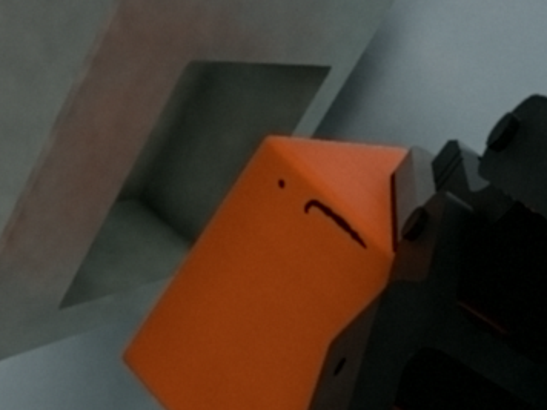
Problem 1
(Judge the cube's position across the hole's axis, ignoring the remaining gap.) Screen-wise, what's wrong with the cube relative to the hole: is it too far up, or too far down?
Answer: It's too far down on the screen.
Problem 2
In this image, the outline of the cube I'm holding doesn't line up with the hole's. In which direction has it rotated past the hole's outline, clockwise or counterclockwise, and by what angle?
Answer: Clockwise, 2°.
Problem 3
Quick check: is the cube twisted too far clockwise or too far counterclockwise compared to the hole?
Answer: clockwise
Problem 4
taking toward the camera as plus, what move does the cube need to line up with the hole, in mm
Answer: +7.8 mm
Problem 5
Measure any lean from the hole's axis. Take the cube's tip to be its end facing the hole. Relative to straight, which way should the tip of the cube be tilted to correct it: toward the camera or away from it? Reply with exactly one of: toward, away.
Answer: toward
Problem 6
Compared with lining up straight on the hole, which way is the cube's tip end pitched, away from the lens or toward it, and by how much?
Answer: Away from the lens, 5°
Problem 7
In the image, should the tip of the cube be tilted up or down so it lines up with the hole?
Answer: down
